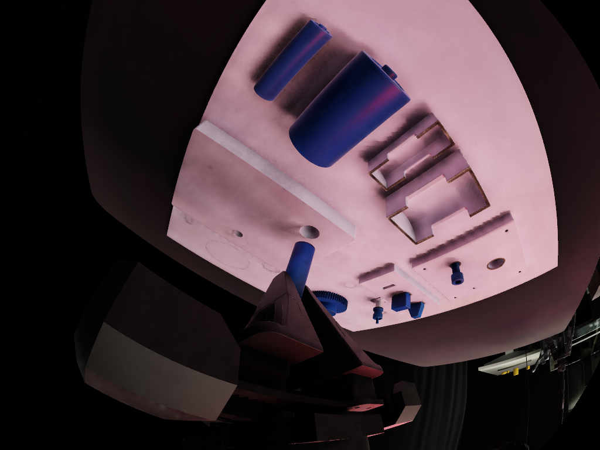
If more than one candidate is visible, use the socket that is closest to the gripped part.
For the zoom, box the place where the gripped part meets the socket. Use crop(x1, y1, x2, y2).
crop(240, 160, 370, 290)
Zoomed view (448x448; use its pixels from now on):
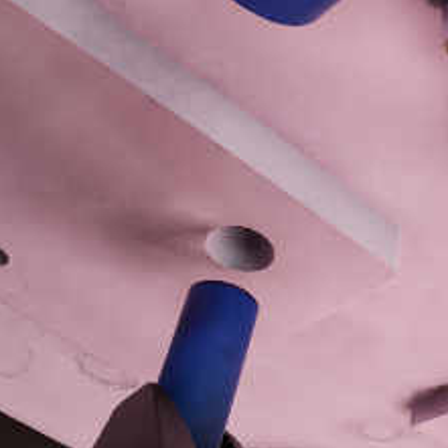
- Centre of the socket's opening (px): (239, 249)
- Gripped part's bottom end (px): (224, 299)
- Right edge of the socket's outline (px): (273, 258)
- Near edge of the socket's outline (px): (245, 227)
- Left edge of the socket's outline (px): (205, 240)
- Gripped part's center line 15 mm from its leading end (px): (205, 359)
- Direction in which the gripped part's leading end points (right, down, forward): [0.27, -0.77, 0.58]
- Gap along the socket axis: 21.8 mm
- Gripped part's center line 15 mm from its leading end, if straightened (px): (208, 358)
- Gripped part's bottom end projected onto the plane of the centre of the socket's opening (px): (244, 224)
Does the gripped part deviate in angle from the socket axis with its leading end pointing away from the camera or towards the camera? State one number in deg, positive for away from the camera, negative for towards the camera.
-4
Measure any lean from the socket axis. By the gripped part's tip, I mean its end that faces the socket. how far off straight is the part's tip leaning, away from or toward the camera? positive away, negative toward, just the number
-4°
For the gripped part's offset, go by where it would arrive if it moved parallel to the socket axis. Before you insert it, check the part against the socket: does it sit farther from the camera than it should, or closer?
Closer
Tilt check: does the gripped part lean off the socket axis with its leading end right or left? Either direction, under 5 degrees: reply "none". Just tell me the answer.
none
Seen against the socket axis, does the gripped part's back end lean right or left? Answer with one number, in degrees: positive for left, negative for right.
2
